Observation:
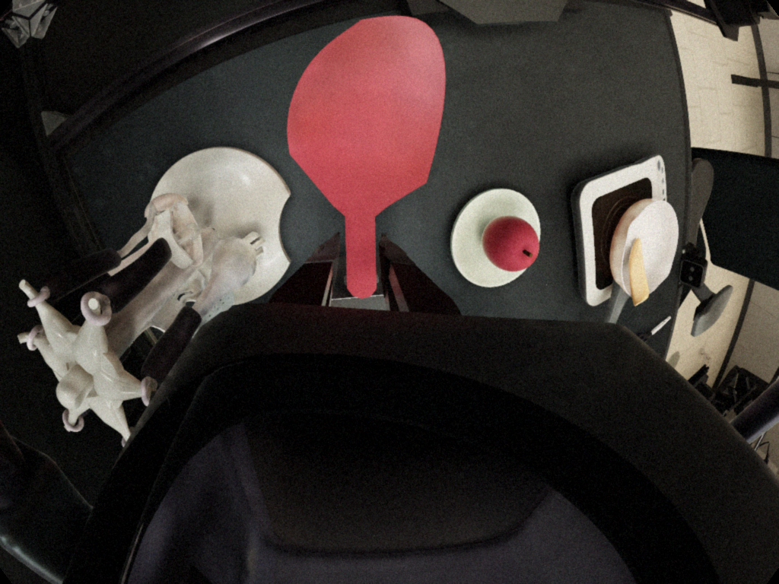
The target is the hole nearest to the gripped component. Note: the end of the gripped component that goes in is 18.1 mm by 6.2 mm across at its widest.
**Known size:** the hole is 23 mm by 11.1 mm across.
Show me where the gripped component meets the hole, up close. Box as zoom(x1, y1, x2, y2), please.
zoom(290, 200, 440, 350)
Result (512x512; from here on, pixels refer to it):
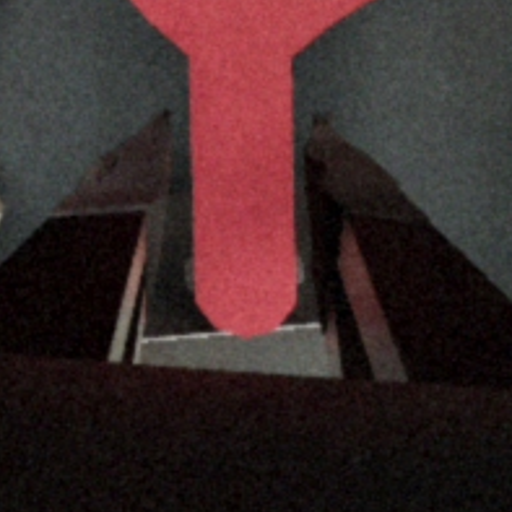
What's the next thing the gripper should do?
Swing the gripped component's tail end 4.3° away from the camera, pivoting on its leading end. Turn it 9.1° counterclockwise, as seen from its tail end. Shift the gripped component 14.3 mm away from the camera. Then push it straight in.
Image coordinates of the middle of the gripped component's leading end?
(242, 323)
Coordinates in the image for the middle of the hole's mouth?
(244, 270)
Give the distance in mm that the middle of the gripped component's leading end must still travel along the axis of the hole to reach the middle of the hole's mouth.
1.6 mm
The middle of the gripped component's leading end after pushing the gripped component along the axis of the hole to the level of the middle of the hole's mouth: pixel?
(242, 328)
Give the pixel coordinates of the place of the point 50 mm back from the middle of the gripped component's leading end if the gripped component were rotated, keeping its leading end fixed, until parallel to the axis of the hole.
(249, 117)
